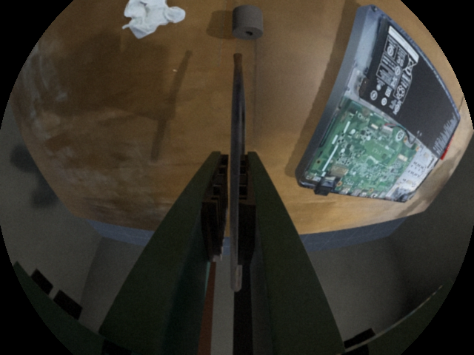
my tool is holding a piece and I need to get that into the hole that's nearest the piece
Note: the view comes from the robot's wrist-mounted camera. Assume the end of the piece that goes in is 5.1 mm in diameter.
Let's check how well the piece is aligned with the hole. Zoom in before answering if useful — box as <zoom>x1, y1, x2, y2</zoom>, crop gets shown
<zoom>160, 0, 300, 140</zoom>
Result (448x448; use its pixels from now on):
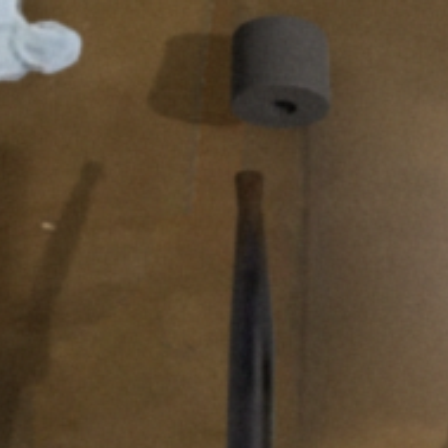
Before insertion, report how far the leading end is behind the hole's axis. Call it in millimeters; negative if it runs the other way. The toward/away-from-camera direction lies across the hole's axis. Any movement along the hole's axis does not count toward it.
-18.5
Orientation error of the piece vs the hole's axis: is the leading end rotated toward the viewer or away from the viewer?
Away
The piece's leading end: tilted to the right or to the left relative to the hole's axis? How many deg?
Left, 0.1°
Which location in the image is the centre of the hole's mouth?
(280, 108)
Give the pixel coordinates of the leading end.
(249, 177)
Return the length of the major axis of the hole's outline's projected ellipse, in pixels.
33 px
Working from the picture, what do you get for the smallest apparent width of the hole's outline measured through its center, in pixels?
15 px
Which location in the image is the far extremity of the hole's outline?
(280, 115)
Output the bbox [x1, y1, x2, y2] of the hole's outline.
[263, 100, 297, 115]
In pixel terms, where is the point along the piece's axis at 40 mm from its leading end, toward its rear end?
(247, 399)
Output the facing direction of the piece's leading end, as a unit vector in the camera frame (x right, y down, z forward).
[0.01, -0.99, -0.16]
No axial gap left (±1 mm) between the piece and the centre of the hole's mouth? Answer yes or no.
No
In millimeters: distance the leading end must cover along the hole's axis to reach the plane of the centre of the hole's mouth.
25.6 mm
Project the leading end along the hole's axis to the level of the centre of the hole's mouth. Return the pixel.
(250, 62)
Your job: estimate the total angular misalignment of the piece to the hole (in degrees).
10.2°
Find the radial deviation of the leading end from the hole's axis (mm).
19.4 mm
